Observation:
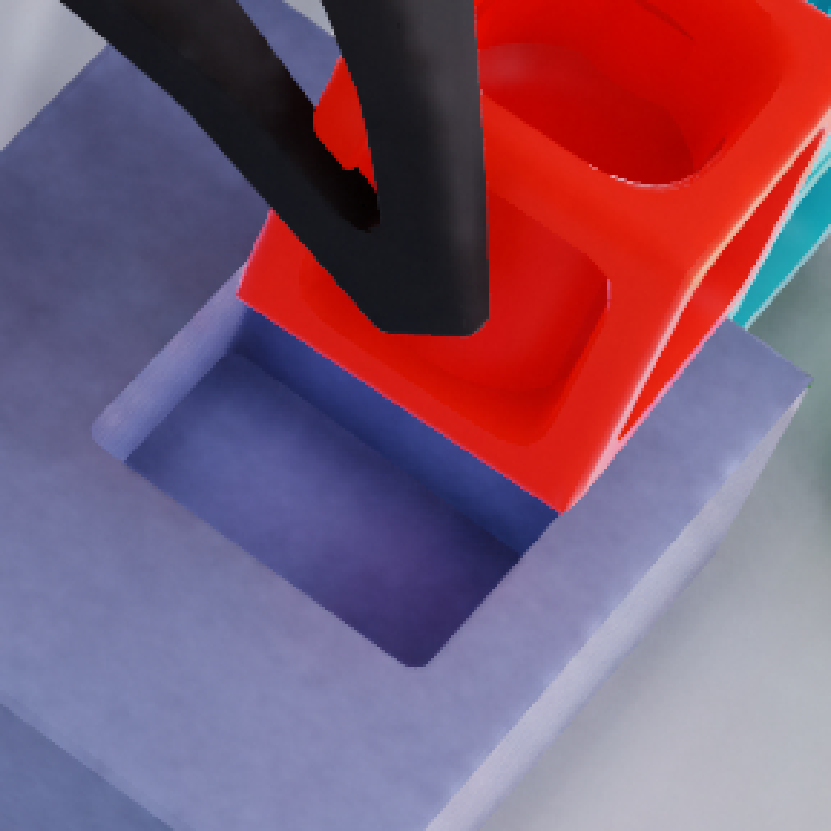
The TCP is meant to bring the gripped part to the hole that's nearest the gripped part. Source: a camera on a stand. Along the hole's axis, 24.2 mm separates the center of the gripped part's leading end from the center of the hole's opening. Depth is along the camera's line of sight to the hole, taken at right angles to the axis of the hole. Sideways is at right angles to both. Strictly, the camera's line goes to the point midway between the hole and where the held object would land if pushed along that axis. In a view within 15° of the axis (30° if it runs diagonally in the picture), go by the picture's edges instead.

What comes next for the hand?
Move the gripped part 6 mm to the left and 6 mm nearer to the camera. Then guide it straight in.
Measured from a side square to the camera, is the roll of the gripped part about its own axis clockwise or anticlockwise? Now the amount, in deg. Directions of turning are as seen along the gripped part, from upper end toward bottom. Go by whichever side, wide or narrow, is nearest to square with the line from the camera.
Clockwise, 10 deg
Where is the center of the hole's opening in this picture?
(356, 436)
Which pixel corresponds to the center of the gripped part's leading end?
(491, 295)
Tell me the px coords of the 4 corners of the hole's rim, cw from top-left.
(298, 206), (624, 440), (417, 675), (82, 433)
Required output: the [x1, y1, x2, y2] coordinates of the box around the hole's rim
[82, 206, 624, 675]
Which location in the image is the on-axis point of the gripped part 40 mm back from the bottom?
(602, 67)
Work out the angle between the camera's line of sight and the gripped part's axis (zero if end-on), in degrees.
42 deg
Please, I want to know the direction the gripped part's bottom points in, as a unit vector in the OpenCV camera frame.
[-0.28, 0.57, 0.77]
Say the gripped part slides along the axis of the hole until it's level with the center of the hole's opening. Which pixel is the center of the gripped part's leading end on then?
(424, 425)
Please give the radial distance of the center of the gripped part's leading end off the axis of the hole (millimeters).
9 mm
